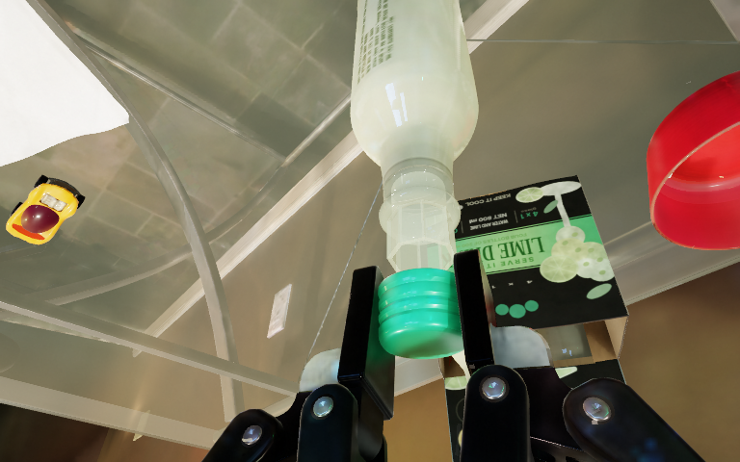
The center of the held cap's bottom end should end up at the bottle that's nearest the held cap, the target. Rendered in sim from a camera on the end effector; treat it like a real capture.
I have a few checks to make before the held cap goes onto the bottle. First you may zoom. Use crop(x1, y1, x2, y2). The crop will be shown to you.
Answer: crop(350, 190, 510, 350)
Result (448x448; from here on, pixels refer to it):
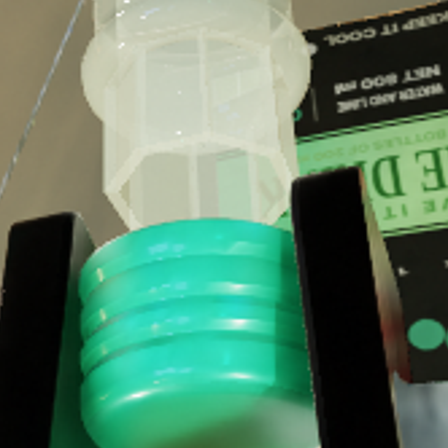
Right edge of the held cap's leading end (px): (328, 266)
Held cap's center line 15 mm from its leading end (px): (210, 410)
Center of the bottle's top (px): (202, 192)
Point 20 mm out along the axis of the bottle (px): (211, 361)
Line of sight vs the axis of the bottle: 54°
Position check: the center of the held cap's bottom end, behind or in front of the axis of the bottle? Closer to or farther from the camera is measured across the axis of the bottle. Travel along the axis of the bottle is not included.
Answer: Behind
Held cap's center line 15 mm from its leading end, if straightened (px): (209, 403)
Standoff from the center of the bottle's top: 7.0 mm
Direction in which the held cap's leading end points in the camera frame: [0.00, -0.84, 0.54]
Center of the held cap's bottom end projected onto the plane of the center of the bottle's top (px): (199, 217)
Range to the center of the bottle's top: 14.4 cm
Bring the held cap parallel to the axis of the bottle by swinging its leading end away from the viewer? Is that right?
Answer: Yes
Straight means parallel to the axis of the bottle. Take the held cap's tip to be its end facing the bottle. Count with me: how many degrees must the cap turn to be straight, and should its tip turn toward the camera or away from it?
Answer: 7 degrees, away from the camera.
